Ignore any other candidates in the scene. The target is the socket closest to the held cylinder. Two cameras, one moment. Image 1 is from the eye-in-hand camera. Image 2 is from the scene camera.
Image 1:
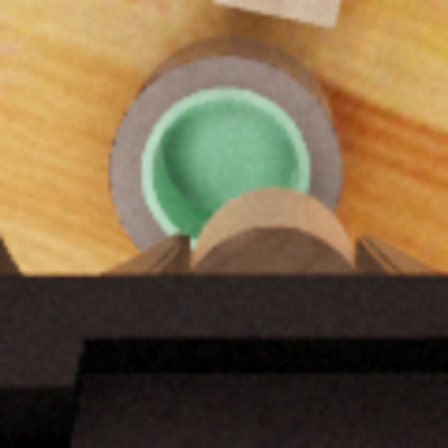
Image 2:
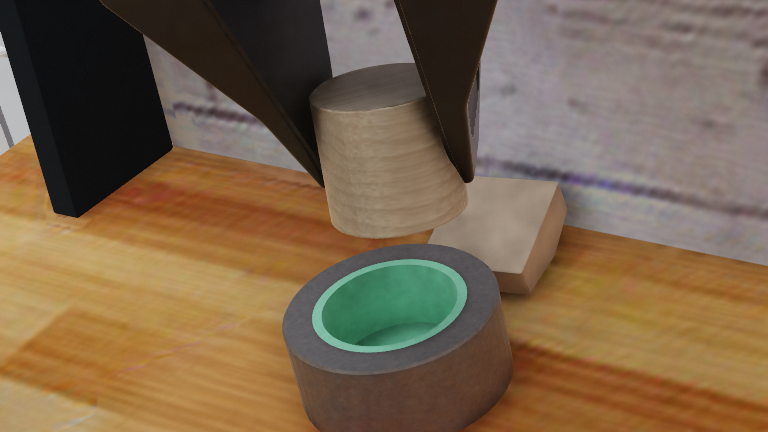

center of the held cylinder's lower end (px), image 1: (273, 273)
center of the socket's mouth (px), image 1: (225, 172)
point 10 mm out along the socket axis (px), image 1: (222, 189)
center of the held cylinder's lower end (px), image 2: (399, 210)
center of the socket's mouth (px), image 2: (389, 304)
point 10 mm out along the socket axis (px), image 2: (380, 269)
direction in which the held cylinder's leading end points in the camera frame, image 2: [0.15, 0.91, 0.38]
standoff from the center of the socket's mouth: 30.9 mm
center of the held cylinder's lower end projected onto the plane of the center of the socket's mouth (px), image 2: (425, 322)
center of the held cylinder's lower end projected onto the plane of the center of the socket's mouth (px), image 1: (274, 207)

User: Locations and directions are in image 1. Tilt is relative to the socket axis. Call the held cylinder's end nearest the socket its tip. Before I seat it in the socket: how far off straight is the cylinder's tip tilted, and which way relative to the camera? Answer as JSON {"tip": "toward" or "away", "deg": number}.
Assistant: {"tip": "away", "deg": 8.9}

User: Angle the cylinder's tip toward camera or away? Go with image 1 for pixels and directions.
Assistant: toward

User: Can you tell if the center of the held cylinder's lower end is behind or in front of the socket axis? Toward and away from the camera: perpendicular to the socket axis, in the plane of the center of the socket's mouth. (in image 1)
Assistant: behind

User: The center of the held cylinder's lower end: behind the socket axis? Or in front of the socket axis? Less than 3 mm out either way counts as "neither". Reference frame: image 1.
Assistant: behind

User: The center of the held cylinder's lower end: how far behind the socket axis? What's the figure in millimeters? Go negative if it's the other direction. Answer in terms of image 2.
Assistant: -11.1

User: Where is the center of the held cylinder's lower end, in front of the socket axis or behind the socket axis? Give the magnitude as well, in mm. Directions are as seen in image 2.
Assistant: in front, 11.1 mm
